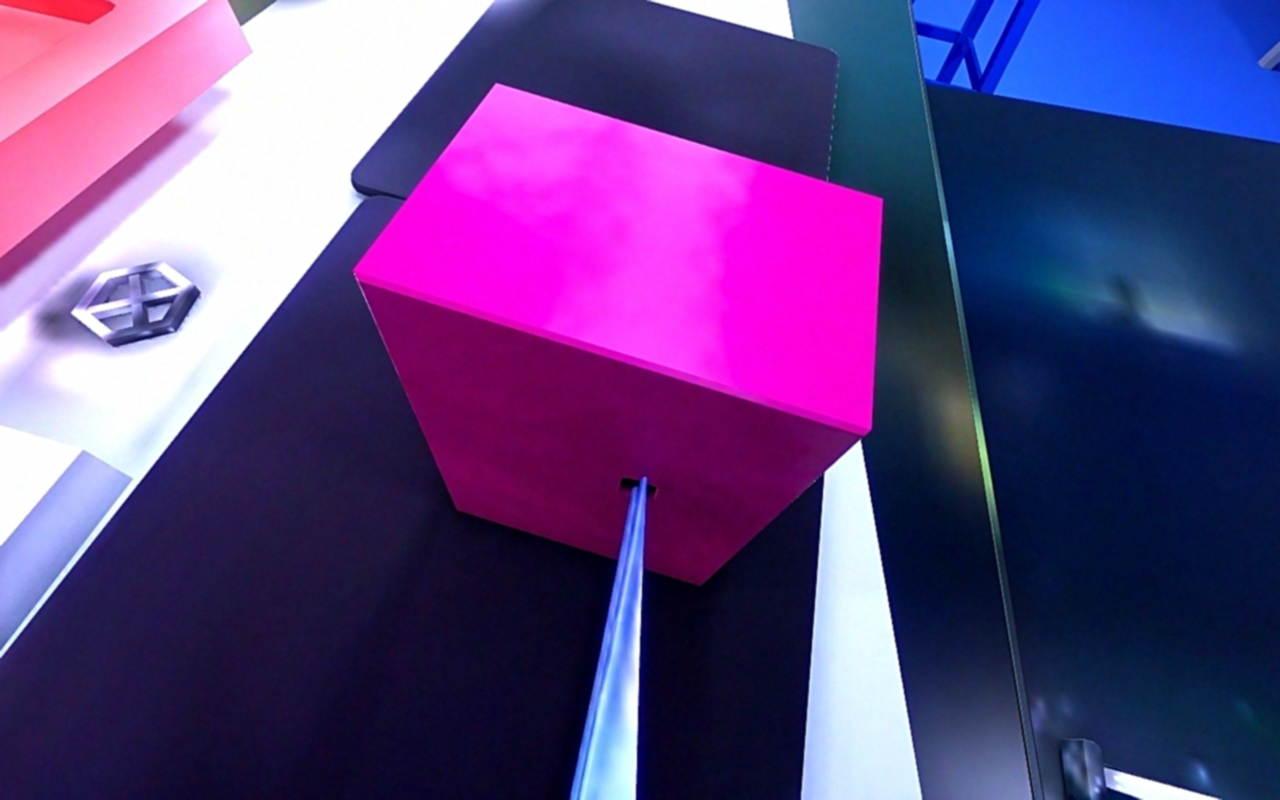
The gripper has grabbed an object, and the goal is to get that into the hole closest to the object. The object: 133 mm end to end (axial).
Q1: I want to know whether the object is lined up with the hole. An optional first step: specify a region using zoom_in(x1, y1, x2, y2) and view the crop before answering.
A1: zoom_in(450, 390, 760, 700)
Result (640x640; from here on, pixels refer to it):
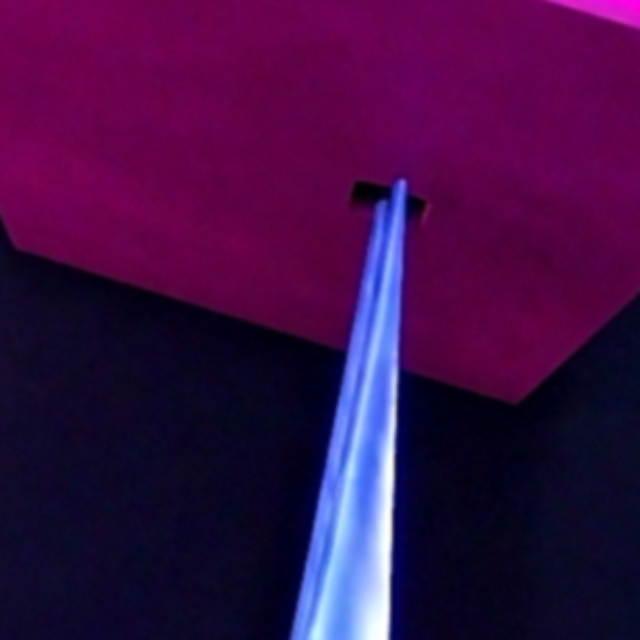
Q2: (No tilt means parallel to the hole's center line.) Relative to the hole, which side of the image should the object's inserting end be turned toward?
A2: Right
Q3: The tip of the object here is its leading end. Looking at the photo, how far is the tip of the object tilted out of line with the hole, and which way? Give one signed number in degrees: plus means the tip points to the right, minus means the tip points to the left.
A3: -8°
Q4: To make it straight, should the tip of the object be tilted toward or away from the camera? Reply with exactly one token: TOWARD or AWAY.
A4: TOWARD
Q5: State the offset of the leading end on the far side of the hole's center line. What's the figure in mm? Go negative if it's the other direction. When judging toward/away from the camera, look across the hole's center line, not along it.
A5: -5.5
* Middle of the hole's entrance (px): (388, 206)
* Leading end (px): (391, 193)
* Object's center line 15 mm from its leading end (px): (368, 394)
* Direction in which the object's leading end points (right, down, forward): [0.10, -0.78, 0.62]
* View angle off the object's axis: 60 deg
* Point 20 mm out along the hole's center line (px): (312, 467)
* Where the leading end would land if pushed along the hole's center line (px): (395, 178)
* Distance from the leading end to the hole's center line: 5.5 mm
